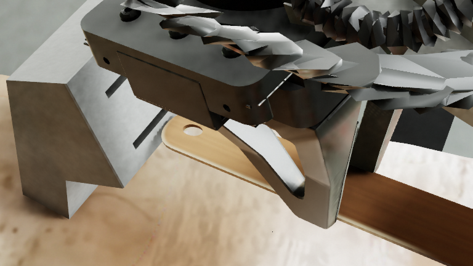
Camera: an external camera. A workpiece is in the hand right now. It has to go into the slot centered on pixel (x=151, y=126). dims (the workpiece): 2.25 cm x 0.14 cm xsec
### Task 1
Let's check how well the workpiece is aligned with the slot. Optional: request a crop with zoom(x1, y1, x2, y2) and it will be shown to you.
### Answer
zoom(90, 50, 270, 230)
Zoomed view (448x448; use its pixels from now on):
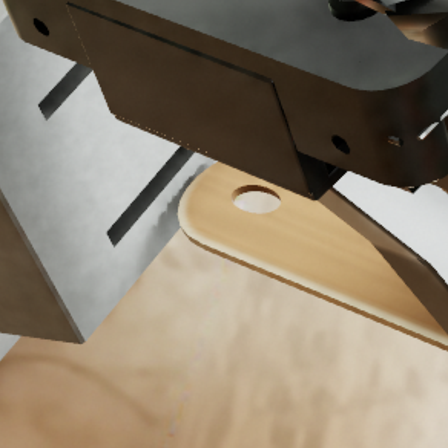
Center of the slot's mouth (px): (153, 189)
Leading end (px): (198, 179)
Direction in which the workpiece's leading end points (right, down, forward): [-0.72, -0.28, 0.63]
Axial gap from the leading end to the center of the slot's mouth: 1.5 mm
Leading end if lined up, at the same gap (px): (161, 189)
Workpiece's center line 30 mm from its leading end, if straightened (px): (351, 192)
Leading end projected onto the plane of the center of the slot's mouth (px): (191, 178)
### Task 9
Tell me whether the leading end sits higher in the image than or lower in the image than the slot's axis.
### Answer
Higher
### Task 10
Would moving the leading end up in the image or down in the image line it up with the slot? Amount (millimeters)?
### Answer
Down, 2.1 mm
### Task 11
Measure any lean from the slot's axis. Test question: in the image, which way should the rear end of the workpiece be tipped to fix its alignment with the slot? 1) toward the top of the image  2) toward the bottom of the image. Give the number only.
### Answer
1
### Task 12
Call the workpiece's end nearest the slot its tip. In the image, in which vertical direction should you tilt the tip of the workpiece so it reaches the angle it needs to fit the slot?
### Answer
Down
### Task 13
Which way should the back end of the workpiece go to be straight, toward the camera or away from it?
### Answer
Away from the camera, by 3°.
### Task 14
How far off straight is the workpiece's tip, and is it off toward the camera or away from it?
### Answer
3°, away from the camera
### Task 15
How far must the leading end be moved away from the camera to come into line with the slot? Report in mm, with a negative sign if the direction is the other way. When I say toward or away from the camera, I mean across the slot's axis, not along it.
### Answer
-8.6
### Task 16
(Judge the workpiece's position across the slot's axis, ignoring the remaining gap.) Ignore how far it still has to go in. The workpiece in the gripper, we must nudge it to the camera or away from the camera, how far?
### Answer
To the camera, 8.6 mm.
